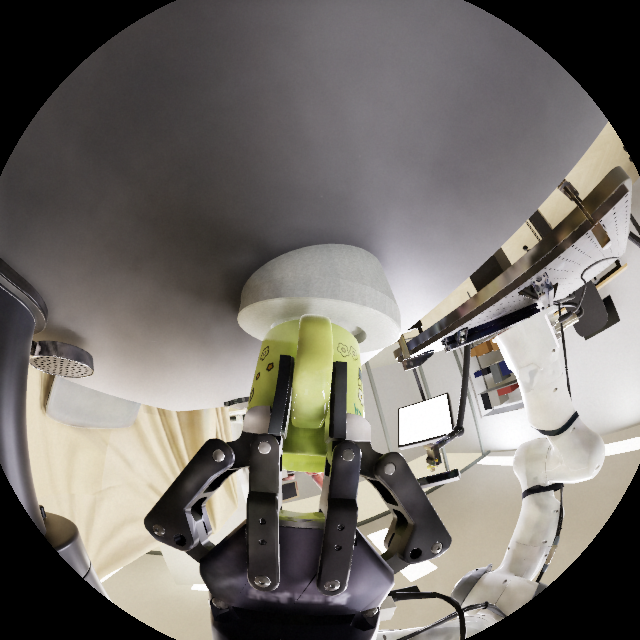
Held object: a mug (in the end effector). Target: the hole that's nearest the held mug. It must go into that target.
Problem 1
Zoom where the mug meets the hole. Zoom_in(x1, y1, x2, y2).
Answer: zoom_in(190, 270, 420, 500)
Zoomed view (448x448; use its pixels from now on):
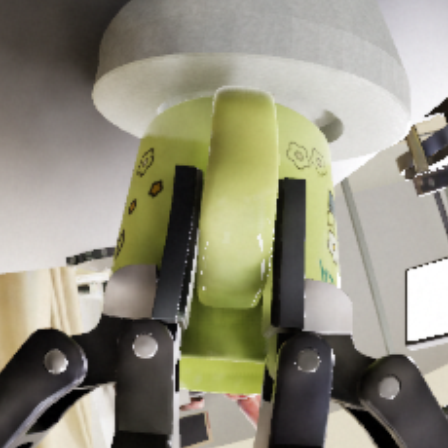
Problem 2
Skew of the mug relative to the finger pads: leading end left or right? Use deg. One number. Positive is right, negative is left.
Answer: 0
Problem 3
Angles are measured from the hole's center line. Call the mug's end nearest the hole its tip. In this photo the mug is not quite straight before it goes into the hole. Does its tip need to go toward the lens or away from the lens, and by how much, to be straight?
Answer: Toward the lens, 21°
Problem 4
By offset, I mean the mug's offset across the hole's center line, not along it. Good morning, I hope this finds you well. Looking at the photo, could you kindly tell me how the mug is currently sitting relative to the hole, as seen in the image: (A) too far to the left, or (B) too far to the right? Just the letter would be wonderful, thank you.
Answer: A
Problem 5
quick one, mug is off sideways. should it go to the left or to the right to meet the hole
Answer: to the right
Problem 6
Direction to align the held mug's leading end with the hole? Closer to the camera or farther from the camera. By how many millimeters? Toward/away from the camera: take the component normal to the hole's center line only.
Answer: Unclear from this view: somewhere between 1.0 mm closer and 12.0 mm farther. A closer look or another angle would help.
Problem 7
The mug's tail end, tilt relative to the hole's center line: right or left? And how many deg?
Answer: right, 1°
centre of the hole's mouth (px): [250, 126]
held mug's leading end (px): [234, 157]
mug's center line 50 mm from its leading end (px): [226, 263]
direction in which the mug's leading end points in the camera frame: [0.04, -0.74, 0.68]
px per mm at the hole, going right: 2.1
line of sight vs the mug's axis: 55°
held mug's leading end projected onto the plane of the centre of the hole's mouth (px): [238, 119]
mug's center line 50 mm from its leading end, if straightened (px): [223, 272]
